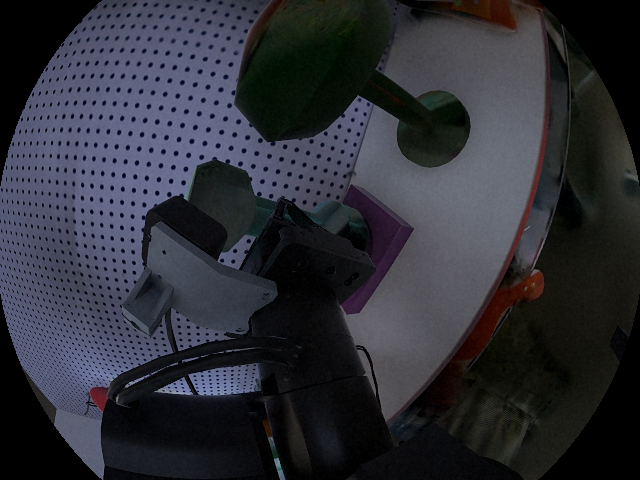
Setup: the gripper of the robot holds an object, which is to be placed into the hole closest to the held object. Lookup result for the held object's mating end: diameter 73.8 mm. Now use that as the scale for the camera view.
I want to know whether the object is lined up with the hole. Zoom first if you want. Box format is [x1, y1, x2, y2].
[170, 90, 430, 350]
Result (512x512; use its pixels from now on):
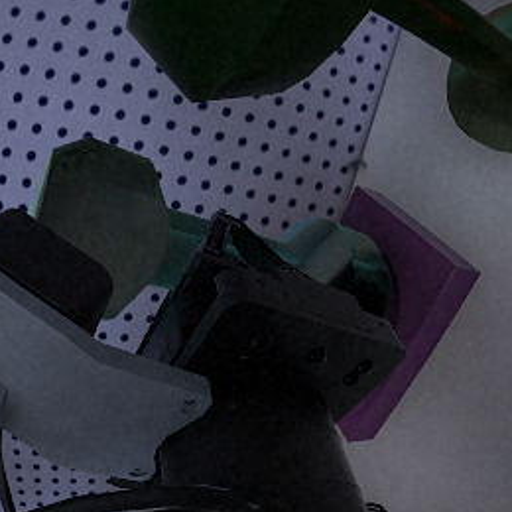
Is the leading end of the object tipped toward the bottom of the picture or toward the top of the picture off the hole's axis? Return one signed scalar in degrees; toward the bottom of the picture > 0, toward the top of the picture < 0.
5
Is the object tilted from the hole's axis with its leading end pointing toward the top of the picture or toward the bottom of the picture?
Down
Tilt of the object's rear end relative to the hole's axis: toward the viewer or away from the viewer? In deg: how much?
9° toward
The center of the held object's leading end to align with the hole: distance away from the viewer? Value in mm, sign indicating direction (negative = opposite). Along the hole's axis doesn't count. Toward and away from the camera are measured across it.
0
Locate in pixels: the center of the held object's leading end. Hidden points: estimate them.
(350, 294)
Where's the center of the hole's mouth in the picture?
(355, 305)
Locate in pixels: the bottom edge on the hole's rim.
(348, 367)
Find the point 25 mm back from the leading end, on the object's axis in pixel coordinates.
(321, 287)
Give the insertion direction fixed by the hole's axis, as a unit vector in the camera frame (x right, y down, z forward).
[0.85, 0.10, 0.52]
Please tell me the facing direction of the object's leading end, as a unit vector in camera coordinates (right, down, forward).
[0.75, 0.17, 0.64]
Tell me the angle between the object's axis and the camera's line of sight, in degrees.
43
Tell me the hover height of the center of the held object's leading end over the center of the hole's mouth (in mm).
6
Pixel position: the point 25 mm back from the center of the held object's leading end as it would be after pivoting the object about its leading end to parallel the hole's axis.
(316, 290)
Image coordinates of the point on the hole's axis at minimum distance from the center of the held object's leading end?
(348, 305)
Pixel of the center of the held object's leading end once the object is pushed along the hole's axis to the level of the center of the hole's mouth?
(357, 295)
